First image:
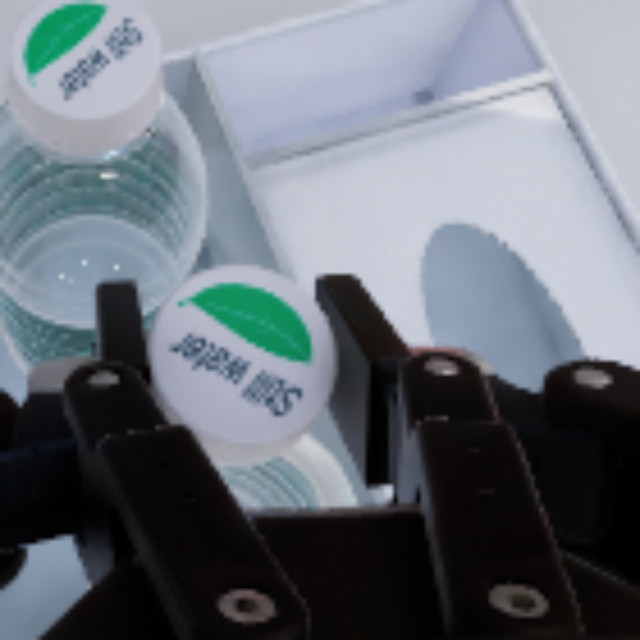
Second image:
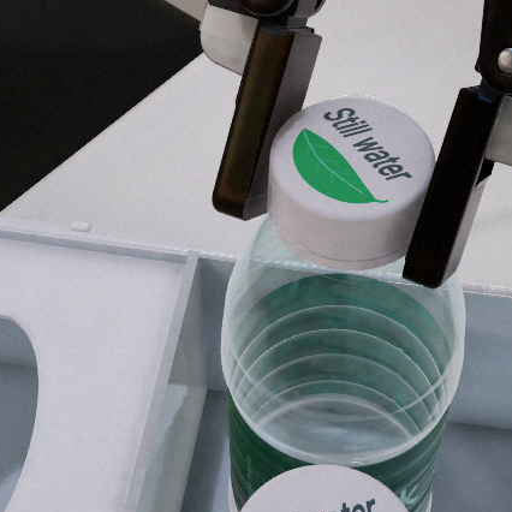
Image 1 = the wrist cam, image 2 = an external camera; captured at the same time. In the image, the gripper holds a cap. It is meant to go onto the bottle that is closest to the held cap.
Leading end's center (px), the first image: (230, 374)
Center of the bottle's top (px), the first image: (275, 496)
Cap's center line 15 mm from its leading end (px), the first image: (242, 351)
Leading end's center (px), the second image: (349, 206)
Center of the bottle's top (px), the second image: (359, 134)
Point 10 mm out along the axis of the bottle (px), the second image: (362, 101)
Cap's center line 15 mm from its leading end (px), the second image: (353, 155)
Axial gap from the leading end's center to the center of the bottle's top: 3 mm
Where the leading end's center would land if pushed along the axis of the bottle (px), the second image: (348, 214)
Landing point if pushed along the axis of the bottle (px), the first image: (229, 378)
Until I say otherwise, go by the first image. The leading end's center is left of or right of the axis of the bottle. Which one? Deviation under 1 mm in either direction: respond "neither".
Left
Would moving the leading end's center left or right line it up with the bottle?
Right
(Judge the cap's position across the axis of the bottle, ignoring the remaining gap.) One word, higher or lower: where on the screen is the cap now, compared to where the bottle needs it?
higher
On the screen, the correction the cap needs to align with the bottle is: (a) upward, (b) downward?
(b) downward
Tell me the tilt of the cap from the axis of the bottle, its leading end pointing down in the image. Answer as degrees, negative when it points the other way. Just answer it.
-0.4
